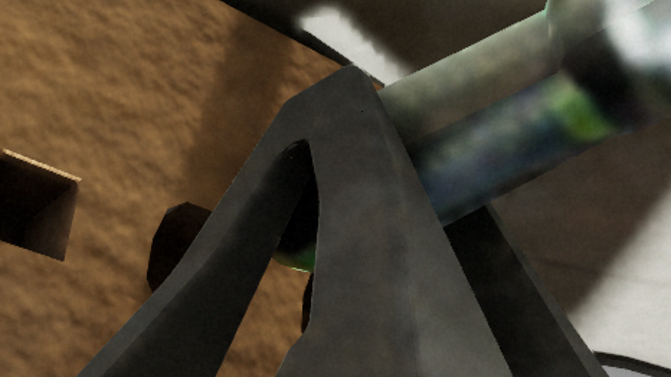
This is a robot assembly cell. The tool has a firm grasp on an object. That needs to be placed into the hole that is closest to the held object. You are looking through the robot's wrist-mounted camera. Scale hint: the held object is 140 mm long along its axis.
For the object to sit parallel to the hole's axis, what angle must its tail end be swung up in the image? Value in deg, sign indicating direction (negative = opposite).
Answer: -1

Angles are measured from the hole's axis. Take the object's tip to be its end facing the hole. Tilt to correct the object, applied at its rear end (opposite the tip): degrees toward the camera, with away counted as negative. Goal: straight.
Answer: 10°

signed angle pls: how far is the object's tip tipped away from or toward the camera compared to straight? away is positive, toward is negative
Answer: -10°

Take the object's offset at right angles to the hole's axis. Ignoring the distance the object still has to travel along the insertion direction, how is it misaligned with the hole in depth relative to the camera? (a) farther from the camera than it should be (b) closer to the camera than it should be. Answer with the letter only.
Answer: b

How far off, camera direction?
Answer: 1.7 mm too close to the camera.
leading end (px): x=280, y=228
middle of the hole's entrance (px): x=203, y=266
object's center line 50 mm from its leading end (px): x=546, y=75
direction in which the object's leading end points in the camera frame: [-0.69, 0.48, 0.54]
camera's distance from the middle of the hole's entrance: 16.8 cm
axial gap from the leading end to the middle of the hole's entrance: 24.3 mm
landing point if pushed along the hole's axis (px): x=197, y=272
